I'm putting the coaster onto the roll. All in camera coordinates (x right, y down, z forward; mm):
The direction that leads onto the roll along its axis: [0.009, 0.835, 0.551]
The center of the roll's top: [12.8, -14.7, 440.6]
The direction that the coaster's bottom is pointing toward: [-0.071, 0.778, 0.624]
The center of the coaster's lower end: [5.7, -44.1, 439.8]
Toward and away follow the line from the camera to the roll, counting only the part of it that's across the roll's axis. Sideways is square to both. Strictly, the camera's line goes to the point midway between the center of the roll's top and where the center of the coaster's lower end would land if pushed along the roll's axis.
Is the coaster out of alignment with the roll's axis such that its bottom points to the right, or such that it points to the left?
Left
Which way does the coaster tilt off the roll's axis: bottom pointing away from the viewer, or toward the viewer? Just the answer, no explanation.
Away
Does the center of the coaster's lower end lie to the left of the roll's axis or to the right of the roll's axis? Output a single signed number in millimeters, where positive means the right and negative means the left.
-7.1
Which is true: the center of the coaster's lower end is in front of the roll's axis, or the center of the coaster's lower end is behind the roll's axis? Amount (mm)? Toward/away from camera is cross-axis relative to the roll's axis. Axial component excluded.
Behind, 15.5 mm
